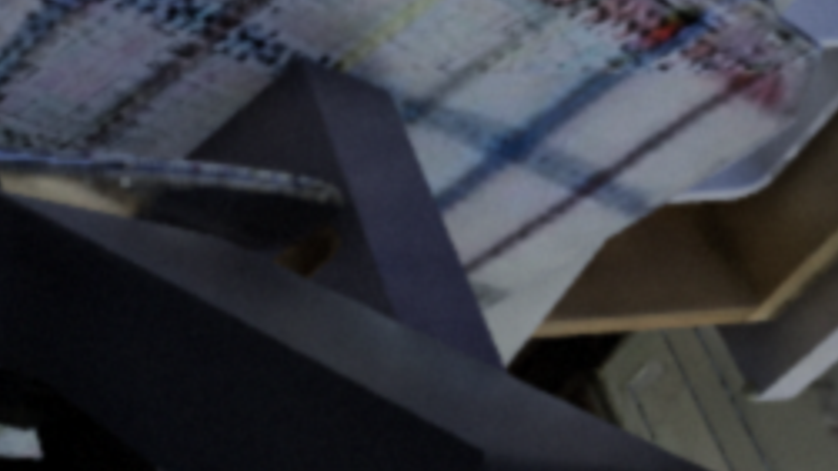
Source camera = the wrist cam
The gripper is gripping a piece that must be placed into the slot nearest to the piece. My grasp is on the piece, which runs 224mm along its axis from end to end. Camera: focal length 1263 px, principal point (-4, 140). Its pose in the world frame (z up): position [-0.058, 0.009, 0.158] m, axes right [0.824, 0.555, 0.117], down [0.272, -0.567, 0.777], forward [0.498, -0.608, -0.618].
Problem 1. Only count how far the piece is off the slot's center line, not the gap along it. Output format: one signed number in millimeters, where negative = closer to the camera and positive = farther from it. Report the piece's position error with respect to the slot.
-5
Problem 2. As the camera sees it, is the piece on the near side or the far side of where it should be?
the near side
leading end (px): (319, 222)
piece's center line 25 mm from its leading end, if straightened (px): (214, 185)
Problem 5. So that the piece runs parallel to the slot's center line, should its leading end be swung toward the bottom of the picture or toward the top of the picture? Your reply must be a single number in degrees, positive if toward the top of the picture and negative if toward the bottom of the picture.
-7
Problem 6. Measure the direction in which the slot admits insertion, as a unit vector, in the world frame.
[1.00, 0.00, 0.00]
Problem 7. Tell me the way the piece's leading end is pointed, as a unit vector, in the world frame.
[0.98, -0.02, -0.19]
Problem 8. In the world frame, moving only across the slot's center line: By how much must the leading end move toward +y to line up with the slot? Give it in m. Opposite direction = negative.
-0.011
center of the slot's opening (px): (289, 269)
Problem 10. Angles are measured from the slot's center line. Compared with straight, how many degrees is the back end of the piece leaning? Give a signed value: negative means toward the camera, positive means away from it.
-8°
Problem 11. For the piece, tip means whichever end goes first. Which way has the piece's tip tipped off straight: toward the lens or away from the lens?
Away from the lens, by 8°.
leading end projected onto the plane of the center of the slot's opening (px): (327, 224)
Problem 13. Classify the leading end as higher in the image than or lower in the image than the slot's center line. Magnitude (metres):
0.010 m higher
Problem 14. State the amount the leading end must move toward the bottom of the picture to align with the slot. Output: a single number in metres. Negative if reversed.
0.010
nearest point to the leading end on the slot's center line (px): (282, 267)
